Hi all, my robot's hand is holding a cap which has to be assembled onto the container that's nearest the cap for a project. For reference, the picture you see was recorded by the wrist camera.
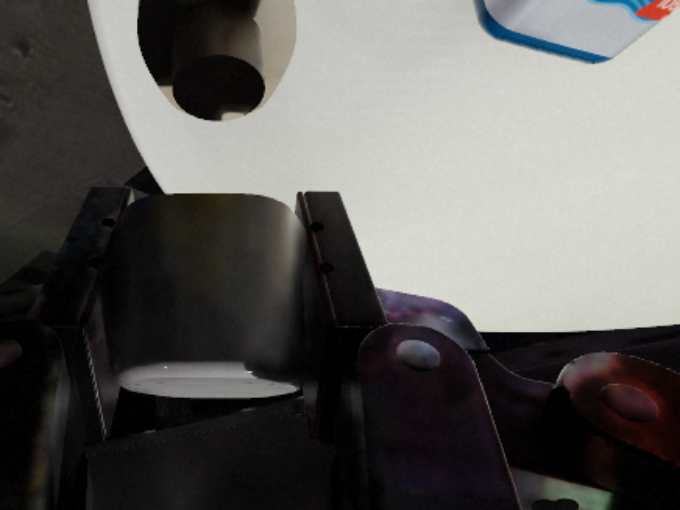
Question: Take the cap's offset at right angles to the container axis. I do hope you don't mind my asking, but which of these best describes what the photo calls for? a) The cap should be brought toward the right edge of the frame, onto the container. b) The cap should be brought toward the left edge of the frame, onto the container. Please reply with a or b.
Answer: a
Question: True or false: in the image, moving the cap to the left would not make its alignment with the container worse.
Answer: False
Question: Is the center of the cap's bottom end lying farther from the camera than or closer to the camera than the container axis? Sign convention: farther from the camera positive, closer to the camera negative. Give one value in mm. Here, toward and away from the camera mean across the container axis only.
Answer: 0
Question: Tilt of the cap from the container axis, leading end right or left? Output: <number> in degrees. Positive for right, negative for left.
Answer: 1
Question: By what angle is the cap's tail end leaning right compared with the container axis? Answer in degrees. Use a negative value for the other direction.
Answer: -1
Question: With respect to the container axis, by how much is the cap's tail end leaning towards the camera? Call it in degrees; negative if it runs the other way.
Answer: -7
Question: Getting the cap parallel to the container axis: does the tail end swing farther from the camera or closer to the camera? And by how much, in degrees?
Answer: 7 degrees closer
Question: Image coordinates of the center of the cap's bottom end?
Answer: [213, 250]
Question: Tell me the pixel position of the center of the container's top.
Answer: [219, 91]
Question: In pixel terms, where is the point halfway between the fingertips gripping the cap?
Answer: [213, 239]
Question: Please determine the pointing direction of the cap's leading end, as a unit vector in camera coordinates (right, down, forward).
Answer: [0.00, -0.96, 0.28]
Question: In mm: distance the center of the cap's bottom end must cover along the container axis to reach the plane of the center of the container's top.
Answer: 34 mm
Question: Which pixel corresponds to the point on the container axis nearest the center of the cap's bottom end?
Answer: [222, 250]
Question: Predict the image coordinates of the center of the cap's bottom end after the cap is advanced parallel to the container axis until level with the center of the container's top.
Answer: [211, 90]
